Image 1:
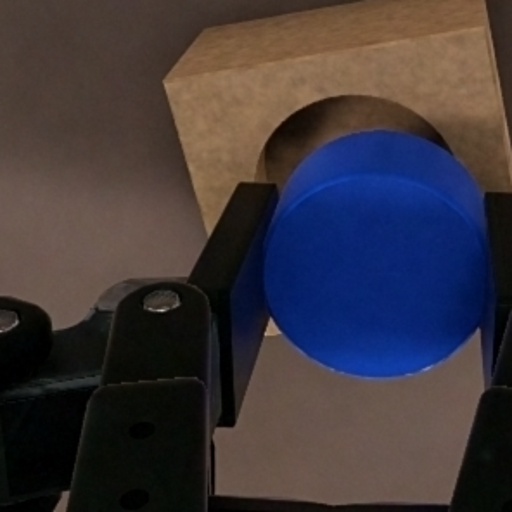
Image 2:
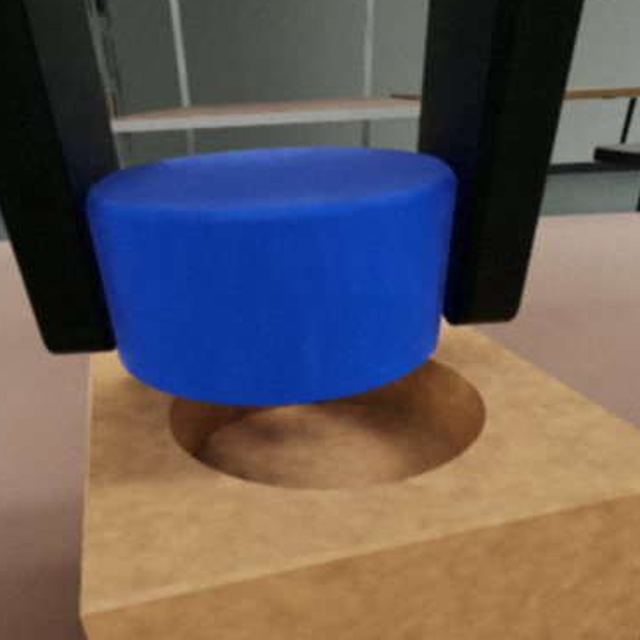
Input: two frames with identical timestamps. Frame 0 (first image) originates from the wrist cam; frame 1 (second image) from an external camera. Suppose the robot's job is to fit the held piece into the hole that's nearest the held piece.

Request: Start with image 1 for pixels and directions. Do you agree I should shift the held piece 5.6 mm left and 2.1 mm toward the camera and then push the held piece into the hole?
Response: No. Swing the held piece's back end 2° away from the camera, pivoting on its leading end. Then make that move, and guide it straight in.
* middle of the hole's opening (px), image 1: (357, 191)
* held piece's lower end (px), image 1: (382, 229)
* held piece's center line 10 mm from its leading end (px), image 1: (378, 258)
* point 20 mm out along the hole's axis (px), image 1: (346, 248)
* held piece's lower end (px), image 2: (277, 328)
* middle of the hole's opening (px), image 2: (323, 400)
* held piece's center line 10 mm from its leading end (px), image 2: (272, 241)
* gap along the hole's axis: 8.6 mm
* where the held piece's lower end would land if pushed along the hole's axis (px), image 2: (280, 392)
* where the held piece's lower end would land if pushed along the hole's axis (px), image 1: (385, 205)

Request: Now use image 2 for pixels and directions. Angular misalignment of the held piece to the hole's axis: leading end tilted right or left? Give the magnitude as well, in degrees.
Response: 0°
